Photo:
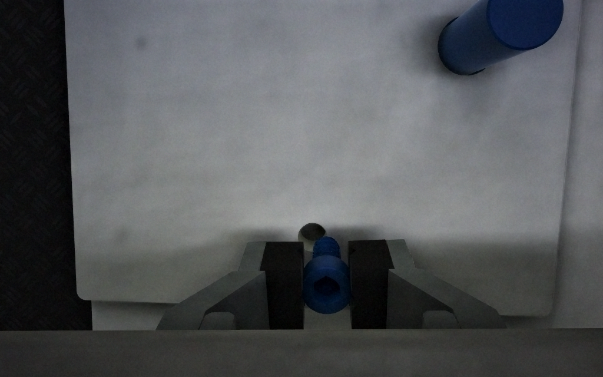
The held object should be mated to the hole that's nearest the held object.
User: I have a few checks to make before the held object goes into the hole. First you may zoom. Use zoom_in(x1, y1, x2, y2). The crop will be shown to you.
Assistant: zoom_in(280, 200, 390, 310)
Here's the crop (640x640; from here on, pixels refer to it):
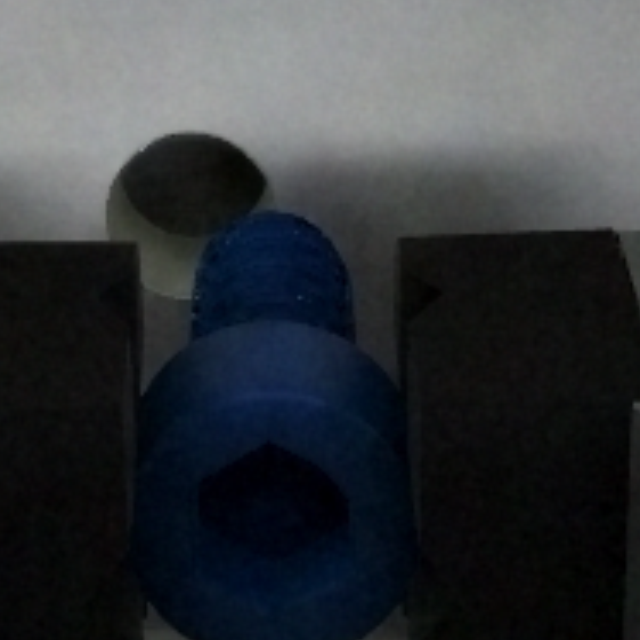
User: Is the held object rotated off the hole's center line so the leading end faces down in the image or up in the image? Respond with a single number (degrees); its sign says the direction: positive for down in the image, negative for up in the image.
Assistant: -6
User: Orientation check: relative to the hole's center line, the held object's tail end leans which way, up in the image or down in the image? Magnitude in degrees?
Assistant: 6° down
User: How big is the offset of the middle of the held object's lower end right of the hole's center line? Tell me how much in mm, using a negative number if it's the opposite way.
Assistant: 4
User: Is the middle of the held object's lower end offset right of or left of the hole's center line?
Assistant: right
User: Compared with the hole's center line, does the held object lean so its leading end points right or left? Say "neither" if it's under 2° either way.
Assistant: neither
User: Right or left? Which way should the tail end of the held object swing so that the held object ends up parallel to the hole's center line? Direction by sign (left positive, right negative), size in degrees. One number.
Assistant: -1
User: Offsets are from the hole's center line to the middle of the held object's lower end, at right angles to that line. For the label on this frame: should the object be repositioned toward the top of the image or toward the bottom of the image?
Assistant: Top
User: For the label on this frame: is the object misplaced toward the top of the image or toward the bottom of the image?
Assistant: Bottom
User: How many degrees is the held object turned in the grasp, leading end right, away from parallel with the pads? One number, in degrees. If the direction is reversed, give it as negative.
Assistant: 1
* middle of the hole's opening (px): (190, 216)
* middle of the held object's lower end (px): (272, 285)
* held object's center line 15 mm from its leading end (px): (272, 405)
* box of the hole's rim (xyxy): [108, 135, 273, 297]
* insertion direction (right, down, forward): [0.04, -0.12, 0.99]
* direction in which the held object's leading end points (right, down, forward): [0.06, -0.23, 0.97]
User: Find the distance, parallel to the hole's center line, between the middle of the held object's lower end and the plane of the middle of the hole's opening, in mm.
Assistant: Can't tell exactly when looking along the axis: about 2 to 16 mm. A side view would settle it.
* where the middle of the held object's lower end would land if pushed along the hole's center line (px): (271, 268)
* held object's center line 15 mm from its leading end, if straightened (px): (278, 370)
